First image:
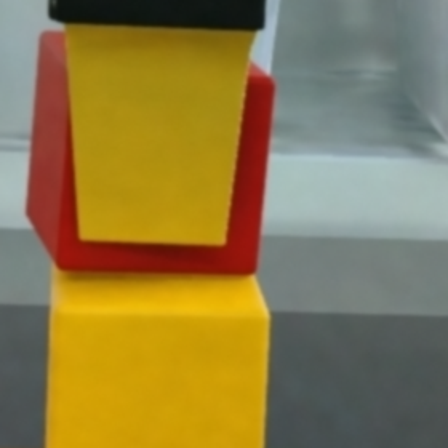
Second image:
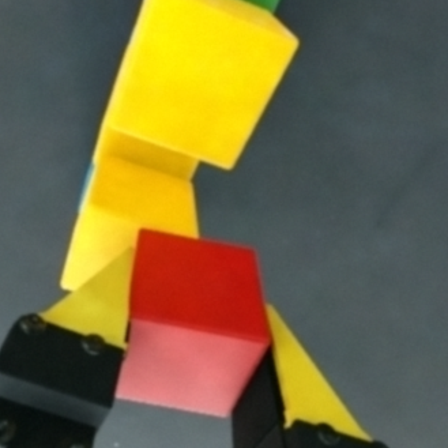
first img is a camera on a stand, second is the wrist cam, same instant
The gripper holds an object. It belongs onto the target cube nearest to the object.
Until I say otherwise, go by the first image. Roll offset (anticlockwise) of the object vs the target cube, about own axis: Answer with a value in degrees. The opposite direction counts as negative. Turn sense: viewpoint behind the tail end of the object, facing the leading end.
9

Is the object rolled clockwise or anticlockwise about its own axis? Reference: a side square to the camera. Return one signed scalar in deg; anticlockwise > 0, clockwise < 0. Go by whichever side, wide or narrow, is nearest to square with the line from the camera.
13

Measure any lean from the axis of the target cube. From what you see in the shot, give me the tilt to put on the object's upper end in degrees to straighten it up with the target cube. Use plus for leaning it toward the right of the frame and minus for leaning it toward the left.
-3°

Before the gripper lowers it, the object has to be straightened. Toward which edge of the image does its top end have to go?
Left

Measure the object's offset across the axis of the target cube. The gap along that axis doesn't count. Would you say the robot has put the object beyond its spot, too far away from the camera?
Yes

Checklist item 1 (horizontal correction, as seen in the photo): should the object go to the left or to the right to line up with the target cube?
Right

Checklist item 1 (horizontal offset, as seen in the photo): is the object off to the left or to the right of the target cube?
Left

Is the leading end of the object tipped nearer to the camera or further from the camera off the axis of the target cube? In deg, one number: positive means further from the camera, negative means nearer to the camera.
3

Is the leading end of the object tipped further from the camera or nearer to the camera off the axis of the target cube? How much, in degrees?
3 deg further
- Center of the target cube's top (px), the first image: (157, 282)
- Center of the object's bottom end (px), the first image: (137, 246)
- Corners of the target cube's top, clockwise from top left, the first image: (51, 256), (252, 261), (271, 311), (53, 306)
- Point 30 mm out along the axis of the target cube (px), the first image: (165, 77)
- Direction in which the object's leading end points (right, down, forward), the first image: [-0.09, 0.98, 0.20]
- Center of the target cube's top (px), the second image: (126, 265)
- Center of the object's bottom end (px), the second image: (183, 278)
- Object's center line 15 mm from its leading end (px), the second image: (183, 320)
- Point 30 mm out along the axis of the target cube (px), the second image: (119, 353)
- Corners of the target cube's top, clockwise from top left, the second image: (87, 203), (201, 238), (159, 315), (59, 288)
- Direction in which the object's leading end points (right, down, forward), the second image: [0.09, -0.62, 0.78]
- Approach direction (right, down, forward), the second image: [0.03, -0.60, 0.80]
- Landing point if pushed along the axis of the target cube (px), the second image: (183, 274)
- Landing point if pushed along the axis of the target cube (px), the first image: (137, 257)

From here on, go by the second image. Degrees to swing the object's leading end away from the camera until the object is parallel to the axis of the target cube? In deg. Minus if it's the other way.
2
